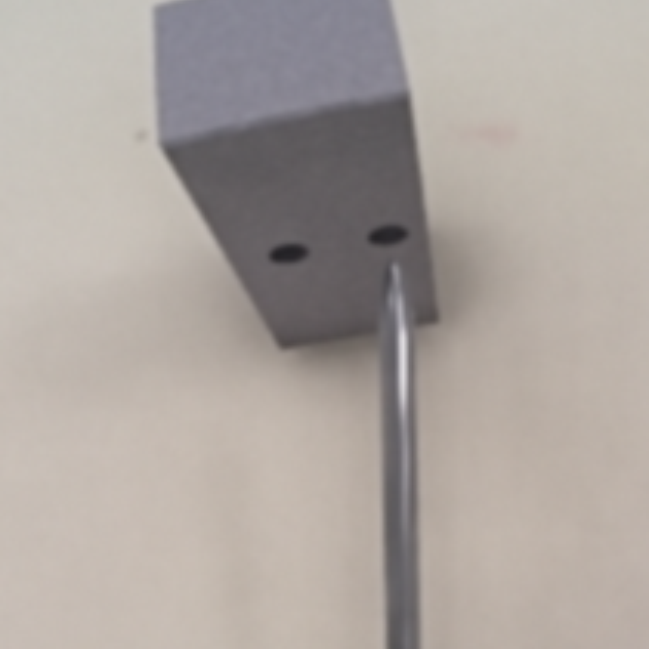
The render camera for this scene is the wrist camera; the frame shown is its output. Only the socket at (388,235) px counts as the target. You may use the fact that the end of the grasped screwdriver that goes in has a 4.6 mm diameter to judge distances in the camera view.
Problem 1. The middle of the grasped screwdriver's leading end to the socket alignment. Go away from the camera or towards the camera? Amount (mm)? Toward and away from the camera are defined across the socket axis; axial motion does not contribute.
Away, 9.3 mm

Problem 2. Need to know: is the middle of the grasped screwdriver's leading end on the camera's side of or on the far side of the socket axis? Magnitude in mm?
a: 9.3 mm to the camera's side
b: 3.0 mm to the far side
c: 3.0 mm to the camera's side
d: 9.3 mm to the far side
a

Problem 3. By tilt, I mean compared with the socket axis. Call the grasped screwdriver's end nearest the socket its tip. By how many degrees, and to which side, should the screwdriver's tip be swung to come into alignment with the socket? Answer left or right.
8 degrees, left

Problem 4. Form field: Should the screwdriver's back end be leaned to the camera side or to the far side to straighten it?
The back end should be leaned 10° to the camera side.
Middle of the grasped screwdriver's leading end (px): (394, 261)
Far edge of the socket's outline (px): (389, 245)
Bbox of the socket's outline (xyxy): [367, 225, 408, 245]
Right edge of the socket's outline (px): (408, 232)
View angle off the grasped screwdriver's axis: 72°
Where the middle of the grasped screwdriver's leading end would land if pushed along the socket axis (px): (385, 203)
